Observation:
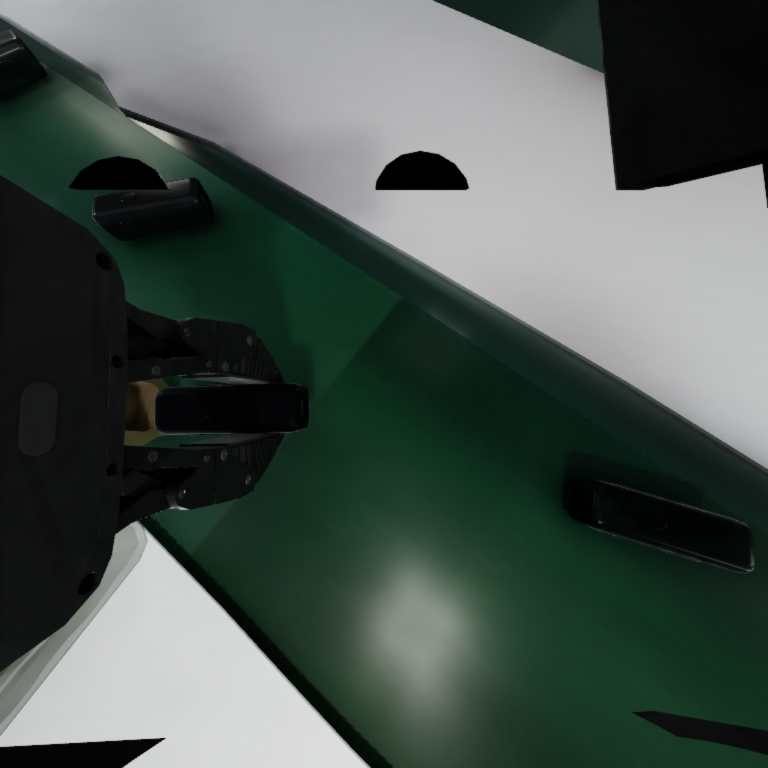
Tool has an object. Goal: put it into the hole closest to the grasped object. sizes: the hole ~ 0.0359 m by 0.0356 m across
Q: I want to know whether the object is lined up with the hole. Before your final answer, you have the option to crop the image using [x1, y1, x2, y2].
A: [30, 220, 310, 500]
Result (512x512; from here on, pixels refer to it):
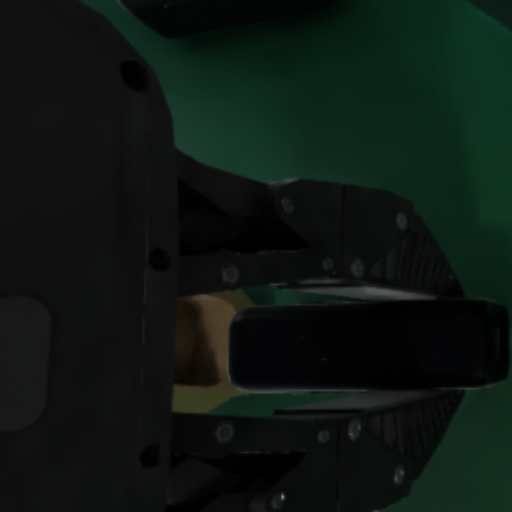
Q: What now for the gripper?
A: Swing the object's tail end 3.9° away from the camera, pivoting on its leading end. Turn it 9.6° clockwise, as seen from its tail end. Shift the object 4 mm up in the image. Then slide it straight in.
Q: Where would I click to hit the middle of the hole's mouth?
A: [193, 338]
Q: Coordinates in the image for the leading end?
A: [258, 348]
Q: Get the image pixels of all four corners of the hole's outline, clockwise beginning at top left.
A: [158, 281], [240, 304], [224, 388], [134, 381]
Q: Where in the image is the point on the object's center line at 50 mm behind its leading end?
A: [382, 345]
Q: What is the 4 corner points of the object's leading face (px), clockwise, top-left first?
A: [225, 310], [289, 313], [287, 382], [222, 389]
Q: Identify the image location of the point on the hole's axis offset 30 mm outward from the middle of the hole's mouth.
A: [269, 337]
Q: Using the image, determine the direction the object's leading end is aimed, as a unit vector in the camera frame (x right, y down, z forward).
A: [-1.00, 0.03, 0.09]
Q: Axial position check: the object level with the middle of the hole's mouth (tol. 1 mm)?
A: No
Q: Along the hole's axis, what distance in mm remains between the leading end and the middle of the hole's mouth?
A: 26 mm
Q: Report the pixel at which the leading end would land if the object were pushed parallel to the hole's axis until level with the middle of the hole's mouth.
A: [193, 349]
